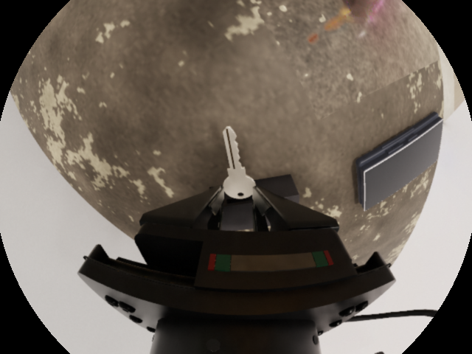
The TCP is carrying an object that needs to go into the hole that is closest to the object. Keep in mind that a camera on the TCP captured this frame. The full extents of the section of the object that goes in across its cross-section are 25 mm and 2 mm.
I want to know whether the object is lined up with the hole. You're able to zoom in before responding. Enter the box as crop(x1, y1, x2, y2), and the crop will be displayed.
crop(170, 100, 310, 240)
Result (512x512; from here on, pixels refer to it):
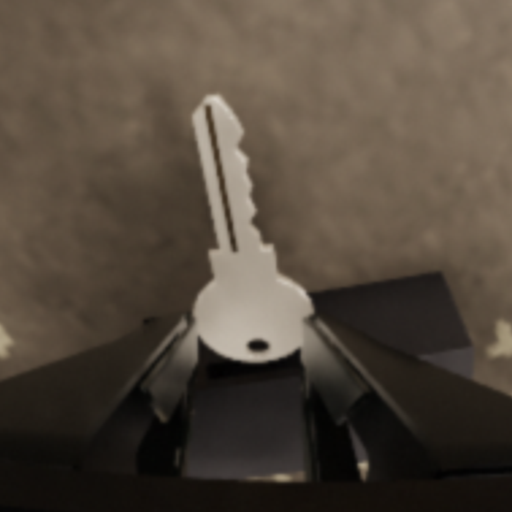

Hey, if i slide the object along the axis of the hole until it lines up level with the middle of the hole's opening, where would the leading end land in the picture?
(268, 385)

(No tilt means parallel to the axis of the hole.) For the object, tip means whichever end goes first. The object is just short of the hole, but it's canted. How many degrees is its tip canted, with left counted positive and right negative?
+2°

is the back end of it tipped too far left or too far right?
right

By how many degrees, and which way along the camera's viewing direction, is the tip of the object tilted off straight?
3° away from the camera

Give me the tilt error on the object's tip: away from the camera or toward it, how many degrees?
Away from the camera, 3°

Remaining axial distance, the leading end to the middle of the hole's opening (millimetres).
8.2 mm

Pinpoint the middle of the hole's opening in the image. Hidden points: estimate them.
(263, 363)

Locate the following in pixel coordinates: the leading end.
(261, 359)

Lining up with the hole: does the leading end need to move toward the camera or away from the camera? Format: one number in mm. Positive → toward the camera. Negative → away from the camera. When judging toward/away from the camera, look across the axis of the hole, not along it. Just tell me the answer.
-7.4

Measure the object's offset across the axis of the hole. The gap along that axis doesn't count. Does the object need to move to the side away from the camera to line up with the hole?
Yes

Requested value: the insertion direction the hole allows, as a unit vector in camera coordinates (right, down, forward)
[0.20, 0.79, 0.58]

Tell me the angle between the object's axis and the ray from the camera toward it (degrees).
44

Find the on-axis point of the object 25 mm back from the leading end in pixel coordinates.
(244, 271)
